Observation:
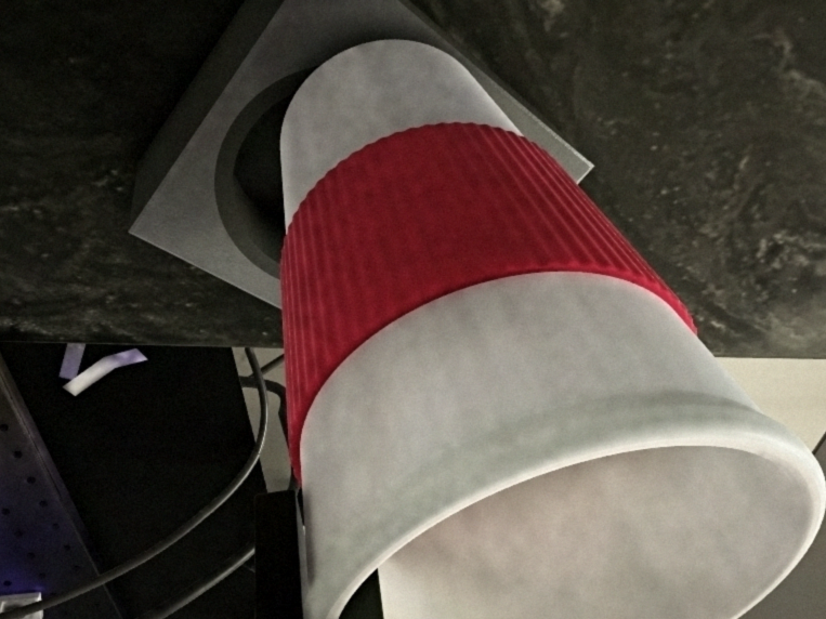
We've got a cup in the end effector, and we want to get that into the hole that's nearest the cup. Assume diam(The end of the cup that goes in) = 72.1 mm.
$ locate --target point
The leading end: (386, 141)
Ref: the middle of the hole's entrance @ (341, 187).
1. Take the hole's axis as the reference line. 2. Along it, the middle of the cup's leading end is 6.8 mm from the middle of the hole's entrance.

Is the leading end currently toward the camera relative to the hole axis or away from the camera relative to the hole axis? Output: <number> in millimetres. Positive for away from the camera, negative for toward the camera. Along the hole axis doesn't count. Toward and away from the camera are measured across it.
-12.3
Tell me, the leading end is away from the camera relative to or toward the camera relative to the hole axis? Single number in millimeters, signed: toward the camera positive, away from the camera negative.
12.3
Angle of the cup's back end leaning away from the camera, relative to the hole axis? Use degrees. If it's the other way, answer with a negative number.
5.5
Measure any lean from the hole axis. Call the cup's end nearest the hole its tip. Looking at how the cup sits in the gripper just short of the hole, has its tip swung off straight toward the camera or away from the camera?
Its tip has swung 5.5° toward the camera.
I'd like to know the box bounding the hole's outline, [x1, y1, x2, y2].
[232, 81, 444, 277]
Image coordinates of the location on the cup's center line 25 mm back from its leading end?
(402, 182)
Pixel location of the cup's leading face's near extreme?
(348, 46)
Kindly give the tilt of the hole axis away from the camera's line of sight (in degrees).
27.3
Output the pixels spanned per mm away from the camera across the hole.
2.7
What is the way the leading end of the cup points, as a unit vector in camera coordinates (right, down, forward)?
[-0.22, -0.65, 0.72]
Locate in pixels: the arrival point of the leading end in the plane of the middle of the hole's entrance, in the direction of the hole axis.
(381, 133)
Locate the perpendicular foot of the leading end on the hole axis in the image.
(344, 196)
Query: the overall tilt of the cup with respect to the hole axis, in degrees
5.9
